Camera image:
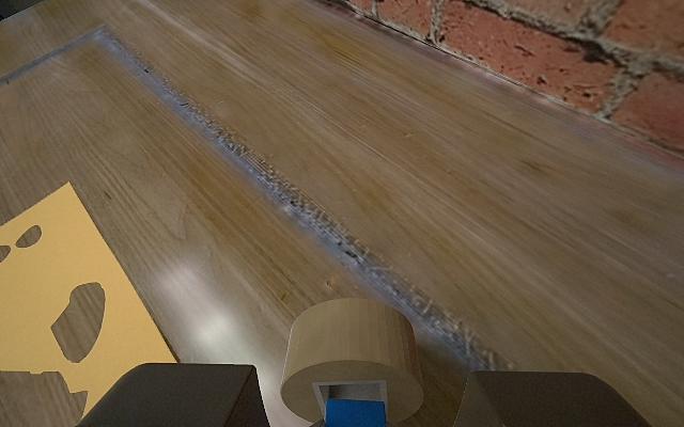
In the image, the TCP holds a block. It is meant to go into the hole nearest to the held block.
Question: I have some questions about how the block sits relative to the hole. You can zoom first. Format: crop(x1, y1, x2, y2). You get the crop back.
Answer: crop(270, 297, 400, 427)
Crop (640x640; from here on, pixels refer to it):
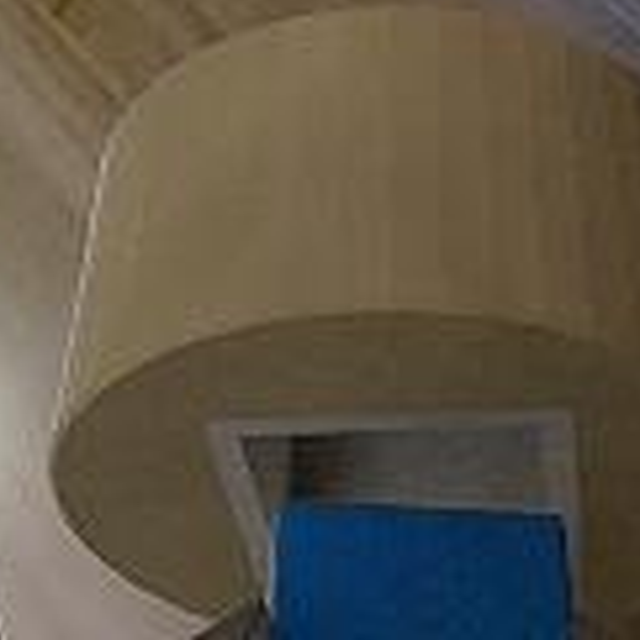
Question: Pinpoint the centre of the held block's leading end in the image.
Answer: x=407, y=569
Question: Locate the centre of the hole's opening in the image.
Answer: x=403, y=503
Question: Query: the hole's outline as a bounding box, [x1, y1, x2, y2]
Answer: [237, 424, 556, 573]
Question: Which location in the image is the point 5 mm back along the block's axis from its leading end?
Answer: x=407, y=630
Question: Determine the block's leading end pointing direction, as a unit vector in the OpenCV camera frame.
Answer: [0.01, -0.57, 0.82]
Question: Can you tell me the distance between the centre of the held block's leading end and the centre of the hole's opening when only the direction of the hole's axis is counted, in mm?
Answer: 7.4 mm
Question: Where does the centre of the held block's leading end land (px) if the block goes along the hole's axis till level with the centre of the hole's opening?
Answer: x=406, y=485
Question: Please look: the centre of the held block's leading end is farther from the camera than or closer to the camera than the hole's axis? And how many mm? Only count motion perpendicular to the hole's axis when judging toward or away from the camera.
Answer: closer, 3.6 mm
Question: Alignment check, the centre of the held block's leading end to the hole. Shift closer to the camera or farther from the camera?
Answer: farther
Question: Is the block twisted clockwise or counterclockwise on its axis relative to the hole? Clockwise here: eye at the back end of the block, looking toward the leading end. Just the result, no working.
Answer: clockwise
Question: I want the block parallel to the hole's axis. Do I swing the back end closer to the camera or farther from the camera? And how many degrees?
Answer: farther, 0.4°
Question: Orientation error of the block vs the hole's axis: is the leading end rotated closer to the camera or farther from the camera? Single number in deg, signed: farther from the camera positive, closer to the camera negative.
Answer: 0.4
